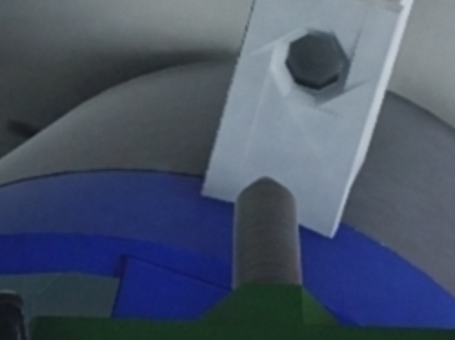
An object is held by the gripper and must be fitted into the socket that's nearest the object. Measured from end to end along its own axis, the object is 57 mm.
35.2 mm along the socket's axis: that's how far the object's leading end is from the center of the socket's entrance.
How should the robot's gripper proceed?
Swing the object's tail end 11.8° to the left and 10.5° toward the top of the picture, pivoting on its leading end. Shift the object 1.7 mm to the left and 4.5 mm toward the top of the picture. Then guide it straight in.
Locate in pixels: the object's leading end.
(265, 185)
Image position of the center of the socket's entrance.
(308, 67)
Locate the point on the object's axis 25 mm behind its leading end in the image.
(267, 326)
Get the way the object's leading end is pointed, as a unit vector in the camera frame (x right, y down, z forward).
[-0.07, -0.42, 0.91]
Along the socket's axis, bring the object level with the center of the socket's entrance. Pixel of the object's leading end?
(322, 102)
